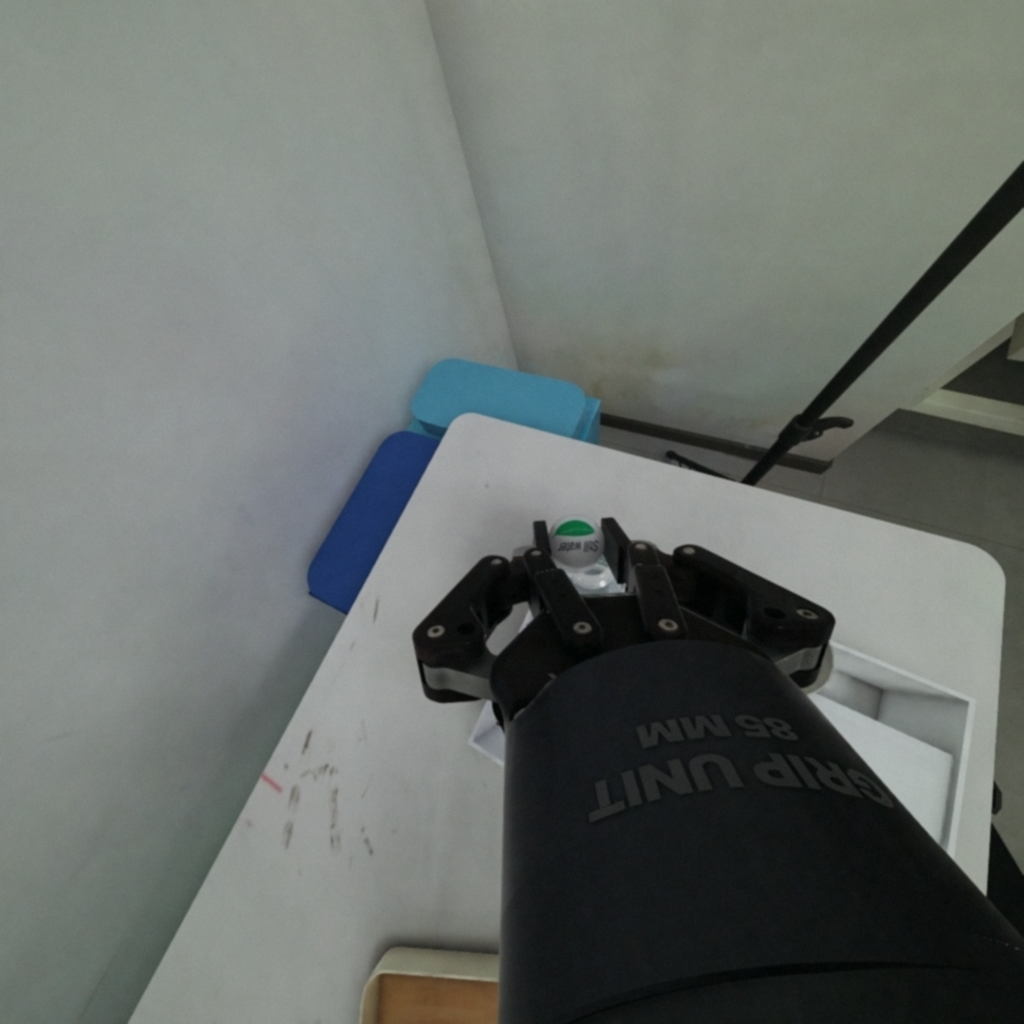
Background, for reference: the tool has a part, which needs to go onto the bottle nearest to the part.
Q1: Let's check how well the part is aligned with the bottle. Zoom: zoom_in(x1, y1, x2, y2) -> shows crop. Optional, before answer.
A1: zoom_in(500, 500, 630, 630)
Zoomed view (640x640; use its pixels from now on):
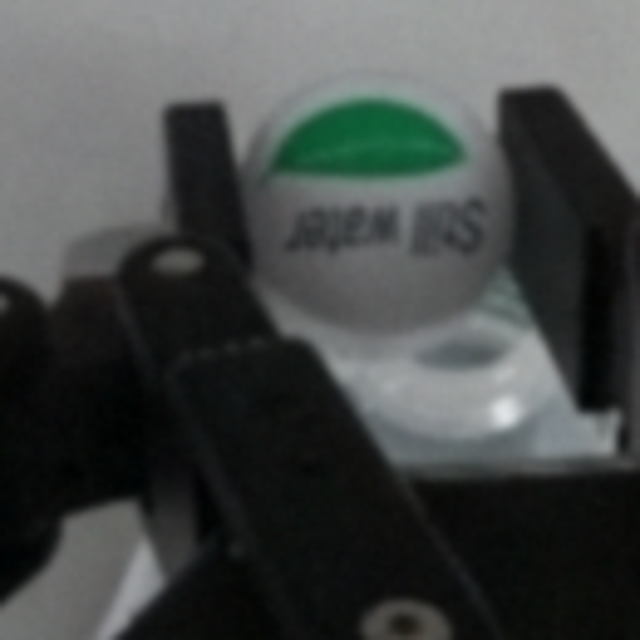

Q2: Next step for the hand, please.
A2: Tilt the part's upper end 9° to the left, pivoting on its leading end. Shift the part 10 mm to the right and 6 mm toward the bottom of the picture. Then guide it straight on.

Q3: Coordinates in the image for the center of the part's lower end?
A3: (361, 230)

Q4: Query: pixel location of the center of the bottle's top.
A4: (451, 282)

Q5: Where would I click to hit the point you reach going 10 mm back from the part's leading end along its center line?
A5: (371, 209)

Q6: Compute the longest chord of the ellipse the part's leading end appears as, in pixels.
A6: 274 px

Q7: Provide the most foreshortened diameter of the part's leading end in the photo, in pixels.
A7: 258 px

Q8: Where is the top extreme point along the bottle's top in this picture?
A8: (443, 180)

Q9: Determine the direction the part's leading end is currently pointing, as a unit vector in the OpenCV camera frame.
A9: [0.05, 0.33, 0.94]

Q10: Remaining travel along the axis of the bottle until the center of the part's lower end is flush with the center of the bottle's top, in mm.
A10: Hard to tell from nearly end-on: roughly 0 to 10 mm. A look from the side would settle it.

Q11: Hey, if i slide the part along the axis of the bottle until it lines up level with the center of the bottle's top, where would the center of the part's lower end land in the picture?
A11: (363, 240)
